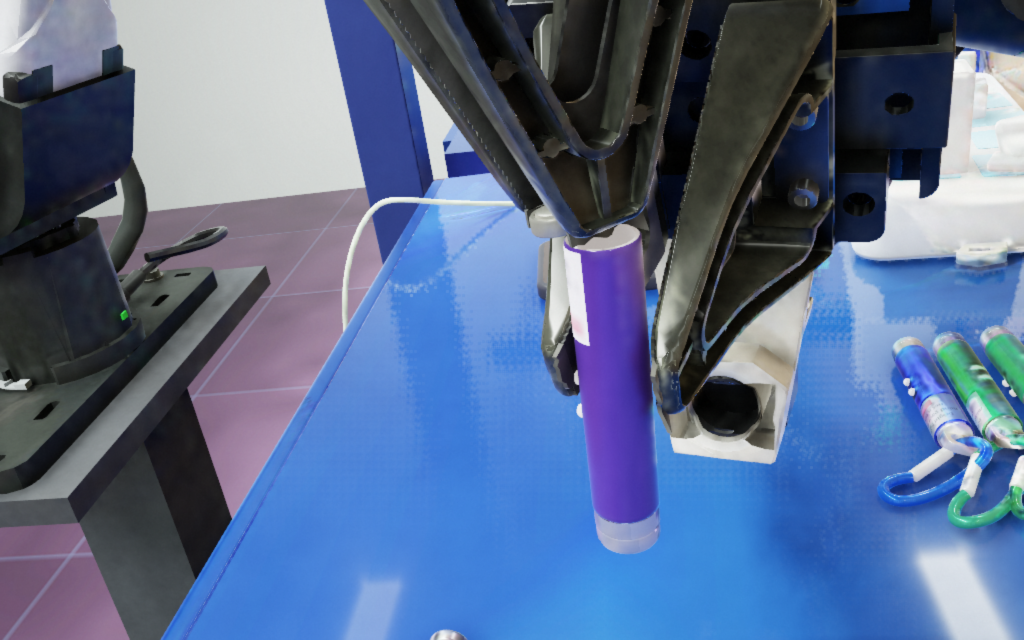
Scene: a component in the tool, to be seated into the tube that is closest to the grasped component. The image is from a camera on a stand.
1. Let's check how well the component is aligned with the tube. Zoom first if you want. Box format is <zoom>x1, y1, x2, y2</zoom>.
<zoom>430, 120, 670, 360</zoom>
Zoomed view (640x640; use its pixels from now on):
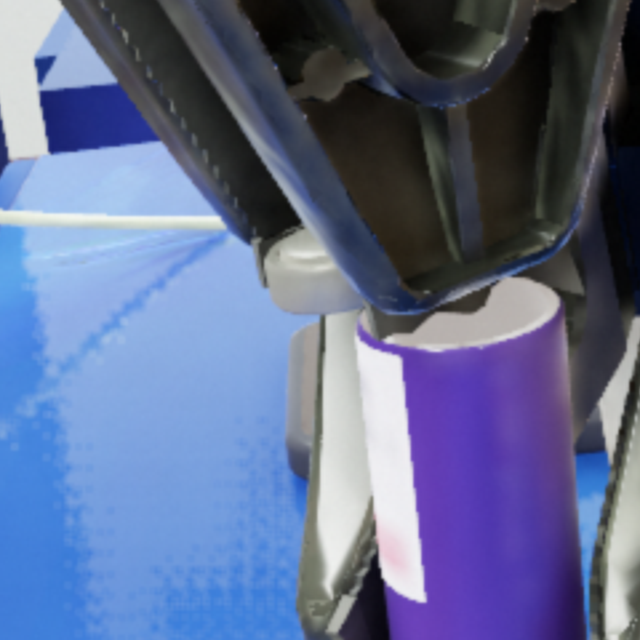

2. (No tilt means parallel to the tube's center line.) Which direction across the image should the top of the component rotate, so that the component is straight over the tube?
Right

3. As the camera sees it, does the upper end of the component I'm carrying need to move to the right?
Yes

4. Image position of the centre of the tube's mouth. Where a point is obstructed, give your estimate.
[459, 311]

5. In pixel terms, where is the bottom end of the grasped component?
[342, 289]

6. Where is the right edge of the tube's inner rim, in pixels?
[548, 300]

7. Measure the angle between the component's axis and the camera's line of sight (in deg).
70.5°

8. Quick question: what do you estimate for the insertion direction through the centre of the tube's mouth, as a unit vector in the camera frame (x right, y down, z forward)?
[0.14, 0.89, 0.43]

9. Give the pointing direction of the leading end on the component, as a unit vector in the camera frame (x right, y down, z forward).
[0.21, 0.89, 0.41]

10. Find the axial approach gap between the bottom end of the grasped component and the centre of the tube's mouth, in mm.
2.4 mm

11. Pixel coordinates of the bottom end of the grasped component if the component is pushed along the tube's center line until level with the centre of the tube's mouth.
[346, 325]
